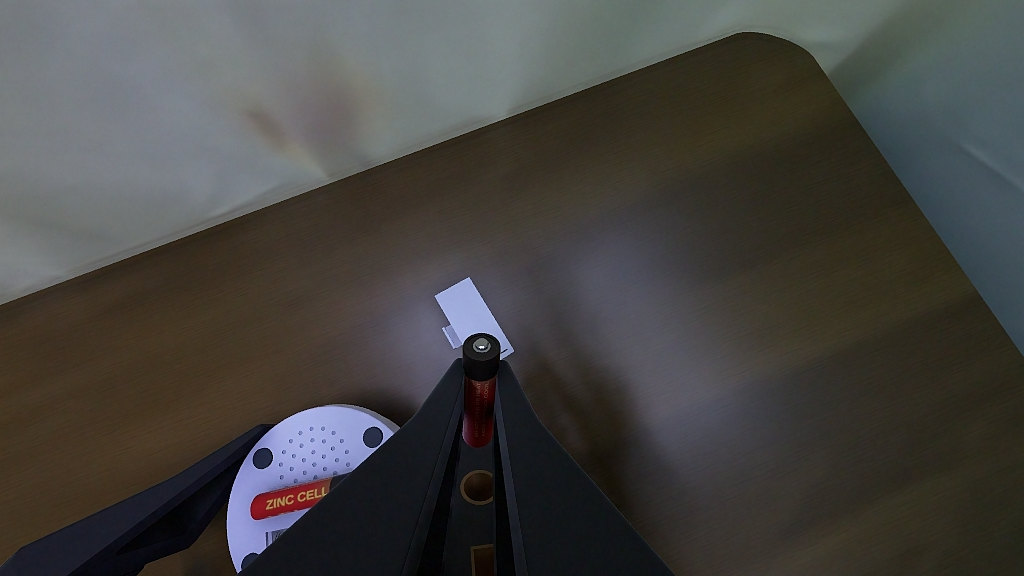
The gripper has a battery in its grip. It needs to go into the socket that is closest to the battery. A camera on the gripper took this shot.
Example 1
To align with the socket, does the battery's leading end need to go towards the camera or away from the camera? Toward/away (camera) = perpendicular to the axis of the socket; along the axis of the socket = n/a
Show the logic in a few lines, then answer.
Leading end at (477, 434), socket at (479, 486)
Gap along the axis ≈ 28.3 mm
Pushed straight in, it lands at (473, 493)
Its miss has a component of 7.2 px towards the camera
Scale that way ≈ 2.43 px/mm
Offset = 7.2 / 2.43 = 3.0 mm
Answer: away
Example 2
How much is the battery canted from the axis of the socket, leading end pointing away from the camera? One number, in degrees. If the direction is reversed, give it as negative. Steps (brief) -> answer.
Leading end at (477, 434)
30 mm back along its center line: (480, 377)
If it were straight, that would be at (482, 358)
The difference has a component of 15.7 px towards the camera
At about 1.97 px/mm, that's 15.7 / 1.97 = 8.0 mm
Its rear end leans asin(8.0 / 30) = 15° that way, so its leading end points away from the camera
Answer: 15
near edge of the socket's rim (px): (479, 501)
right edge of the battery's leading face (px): (492, 434)
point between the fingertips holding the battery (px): (481, 374)
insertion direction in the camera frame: [-0.09, 0.92, 0.37]
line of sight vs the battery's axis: 30°
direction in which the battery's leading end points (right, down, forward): [-0.08, 0.79, 0.61]
